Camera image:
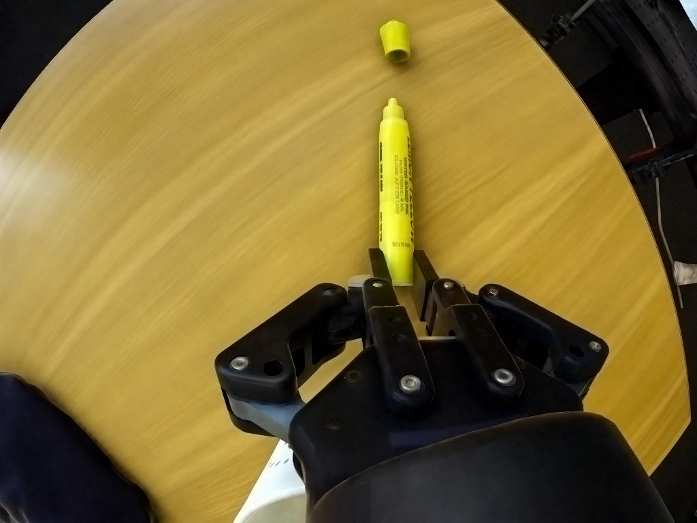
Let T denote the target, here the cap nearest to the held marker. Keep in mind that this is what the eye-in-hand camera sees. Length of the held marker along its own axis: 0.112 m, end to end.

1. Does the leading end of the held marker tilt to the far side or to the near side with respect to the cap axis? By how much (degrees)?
Far side, 8°
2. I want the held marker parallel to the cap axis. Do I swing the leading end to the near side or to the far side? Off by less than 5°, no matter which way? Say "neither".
Near side
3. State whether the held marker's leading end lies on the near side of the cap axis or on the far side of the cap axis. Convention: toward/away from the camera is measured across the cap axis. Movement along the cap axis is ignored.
Far side
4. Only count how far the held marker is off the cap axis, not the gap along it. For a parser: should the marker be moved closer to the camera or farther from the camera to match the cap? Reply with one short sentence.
It should be moved closer to the camera.
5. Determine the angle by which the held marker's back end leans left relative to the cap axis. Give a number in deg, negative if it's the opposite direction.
3
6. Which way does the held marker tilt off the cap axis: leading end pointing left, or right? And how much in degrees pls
Right, 3°
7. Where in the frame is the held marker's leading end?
(392, 97)
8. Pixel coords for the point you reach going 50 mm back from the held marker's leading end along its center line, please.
(395, 172)
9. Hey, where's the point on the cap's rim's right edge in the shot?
(408, 55)
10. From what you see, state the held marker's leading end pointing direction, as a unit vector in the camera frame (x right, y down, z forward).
[0.02, -1.00, 0.10]
